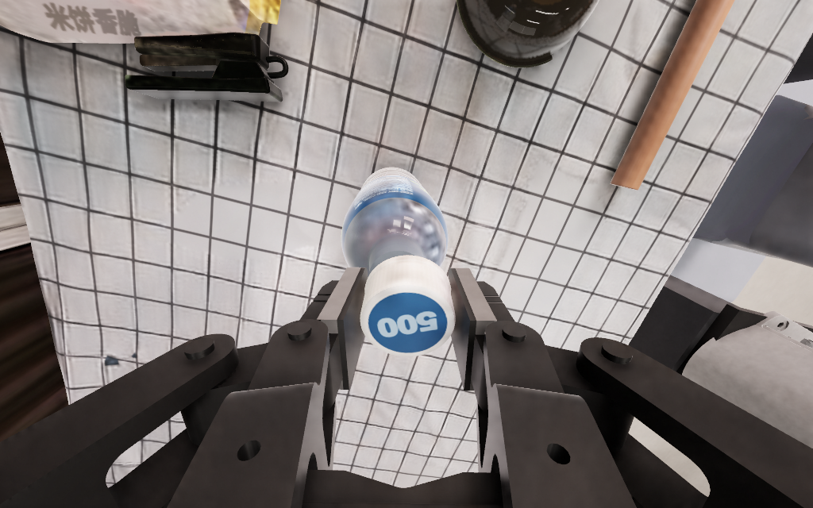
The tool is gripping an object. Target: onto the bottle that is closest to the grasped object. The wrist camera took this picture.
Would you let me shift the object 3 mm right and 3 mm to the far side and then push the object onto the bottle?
Not yet. That move goes the wrong way. Swing the object's tail end 4° right and 7° to the near side, pivoting on its leading end. Move the object 3 mm left and 3 mm to the far side. Then push it straight on.
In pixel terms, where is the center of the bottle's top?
[397, 278]
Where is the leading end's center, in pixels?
[407, 292]
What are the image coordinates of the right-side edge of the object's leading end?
[450, 289]
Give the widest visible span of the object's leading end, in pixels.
85
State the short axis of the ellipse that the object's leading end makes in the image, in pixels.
70
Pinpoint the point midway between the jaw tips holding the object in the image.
[407, 299]
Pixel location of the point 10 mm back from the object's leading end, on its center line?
[407, 310]
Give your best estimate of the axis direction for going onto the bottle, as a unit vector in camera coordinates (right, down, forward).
[-0.06, -0.36, 0.93]
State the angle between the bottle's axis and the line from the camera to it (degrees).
26
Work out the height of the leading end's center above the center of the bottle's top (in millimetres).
18
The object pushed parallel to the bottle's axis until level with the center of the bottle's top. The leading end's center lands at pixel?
[405, 271]
